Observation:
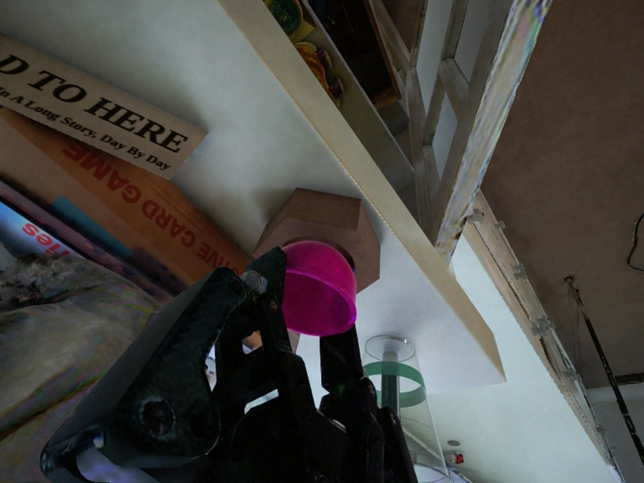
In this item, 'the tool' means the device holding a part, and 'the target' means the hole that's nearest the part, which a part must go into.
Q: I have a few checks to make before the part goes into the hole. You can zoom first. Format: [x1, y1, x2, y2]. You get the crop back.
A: [220, 130, 440, 350]
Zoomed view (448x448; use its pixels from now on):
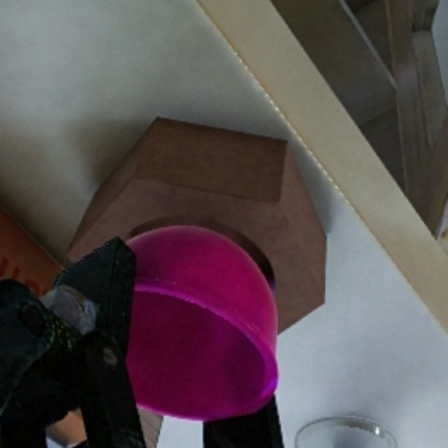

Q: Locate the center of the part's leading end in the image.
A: [199, 266]

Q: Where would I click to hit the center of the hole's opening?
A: [193, 279]

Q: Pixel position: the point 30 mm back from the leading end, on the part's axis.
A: [171, 346]

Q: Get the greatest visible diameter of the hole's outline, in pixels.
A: 164 px

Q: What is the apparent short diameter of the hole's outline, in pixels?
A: 113 px

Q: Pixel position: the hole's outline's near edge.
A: [208, 219]

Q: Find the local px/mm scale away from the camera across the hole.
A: 2.0

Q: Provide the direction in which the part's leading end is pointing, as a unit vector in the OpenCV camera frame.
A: [0.24, -0.68, 0.70]

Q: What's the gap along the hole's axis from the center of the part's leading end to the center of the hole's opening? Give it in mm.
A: 14.2 mm

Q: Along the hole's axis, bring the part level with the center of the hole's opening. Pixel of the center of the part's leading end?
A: [206, 235]

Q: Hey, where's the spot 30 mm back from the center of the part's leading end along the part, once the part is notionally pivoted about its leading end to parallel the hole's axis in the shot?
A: [180, 344]

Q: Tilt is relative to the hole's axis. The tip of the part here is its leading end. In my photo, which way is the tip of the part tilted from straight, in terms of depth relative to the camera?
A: Toward the camera

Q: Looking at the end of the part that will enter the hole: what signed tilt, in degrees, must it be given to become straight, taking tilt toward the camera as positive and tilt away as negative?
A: -3.8°

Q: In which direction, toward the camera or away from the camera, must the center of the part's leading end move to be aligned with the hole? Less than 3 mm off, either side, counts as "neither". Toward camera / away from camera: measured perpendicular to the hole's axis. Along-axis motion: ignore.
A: away

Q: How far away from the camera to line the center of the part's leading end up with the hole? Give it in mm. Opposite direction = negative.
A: +21.2

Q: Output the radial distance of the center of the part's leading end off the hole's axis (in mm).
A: 21.2 mm

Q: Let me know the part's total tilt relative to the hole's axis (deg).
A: 5.6 degrees
